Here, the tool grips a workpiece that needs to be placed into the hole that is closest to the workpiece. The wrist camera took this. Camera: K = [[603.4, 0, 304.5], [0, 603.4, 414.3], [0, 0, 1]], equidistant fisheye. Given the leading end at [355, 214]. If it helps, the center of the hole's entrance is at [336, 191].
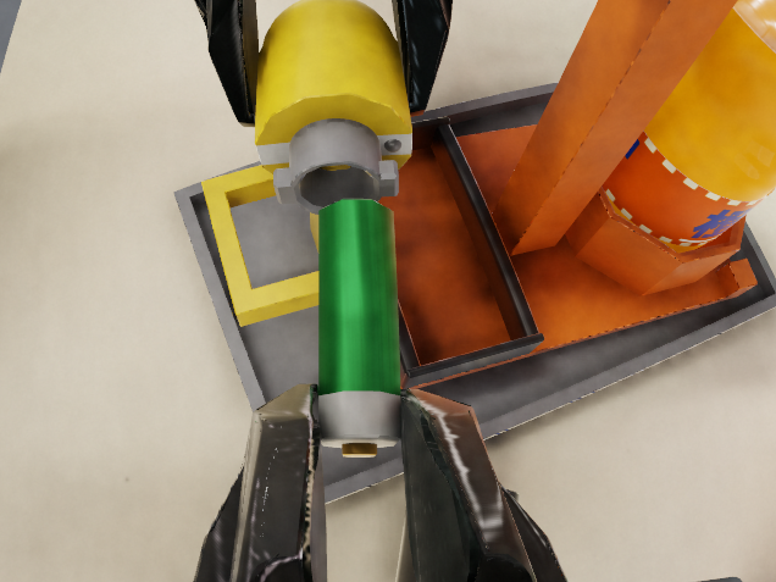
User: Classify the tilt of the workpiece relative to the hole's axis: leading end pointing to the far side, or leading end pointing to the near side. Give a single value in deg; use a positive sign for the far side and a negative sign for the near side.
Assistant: -6.1
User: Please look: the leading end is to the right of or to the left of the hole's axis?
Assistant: Right
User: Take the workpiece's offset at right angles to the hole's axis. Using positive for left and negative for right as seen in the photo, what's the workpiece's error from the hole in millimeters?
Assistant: -3.4 mm
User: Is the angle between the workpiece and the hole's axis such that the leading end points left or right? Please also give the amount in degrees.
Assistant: 1.7 deg right
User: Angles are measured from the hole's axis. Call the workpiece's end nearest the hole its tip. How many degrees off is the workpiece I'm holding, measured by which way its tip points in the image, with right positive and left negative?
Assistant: 1.7°
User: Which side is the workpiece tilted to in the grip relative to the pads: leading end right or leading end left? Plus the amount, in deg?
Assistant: 0.1 deg left
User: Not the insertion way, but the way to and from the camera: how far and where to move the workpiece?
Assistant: 6.6 mm farther from the camera
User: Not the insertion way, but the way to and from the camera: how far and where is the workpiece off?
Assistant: 6.6 mm too close to the camera
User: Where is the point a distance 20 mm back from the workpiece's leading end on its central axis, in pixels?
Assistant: [357, 312]
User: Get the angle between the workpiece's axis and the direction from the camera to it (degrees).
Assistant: 61.9
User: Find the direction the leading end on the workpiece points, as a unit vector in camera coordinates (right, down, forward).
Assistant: [0.01, -0.99, 0.16]
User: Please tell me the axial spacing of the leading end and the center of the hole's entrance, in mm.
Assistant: 10.7
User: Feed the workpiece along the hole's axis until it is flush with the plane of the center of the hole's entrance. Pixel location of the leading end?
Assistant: [352, 171]
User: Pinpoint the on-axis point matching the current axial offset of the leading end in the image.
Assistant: [338, 233]
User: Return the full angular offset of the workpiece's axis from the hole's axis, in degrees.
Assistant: 6.4
